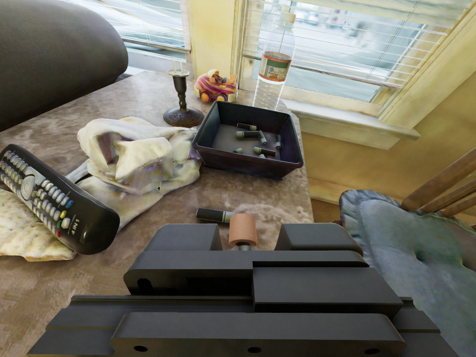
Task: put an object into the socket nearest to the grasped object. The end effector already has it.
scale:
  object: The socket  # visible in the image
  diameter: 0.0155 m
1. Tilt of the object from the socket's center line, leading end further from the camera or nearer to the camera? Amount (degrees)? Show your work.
If it were straight, the object would be seen about 72° from end-on
It's seen about 73° from end-on
Its back end leans 73 - 72 = 1° further from the camera, so its leading end points nearer to the camera
Answer: nearer, 1 deg

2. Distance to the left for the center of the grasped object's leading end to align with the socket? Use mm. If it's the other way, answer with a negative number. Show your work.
Leading end at [244, 246], socket at [242, 244]
Gap along the axis ≈ 2.4 mm
Pushed straight in, it lands at [244, 243]
Its miss has a component of 1.8 px to the right
Scale that way ≈ 0.96 px/mm
Offset = 1.8 / 0.96 = 1.9 mm
Answer: +1.9
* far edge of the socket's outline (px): [242, 246]
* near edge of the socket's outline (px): [242, 241]
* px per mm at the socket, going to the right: 1.0
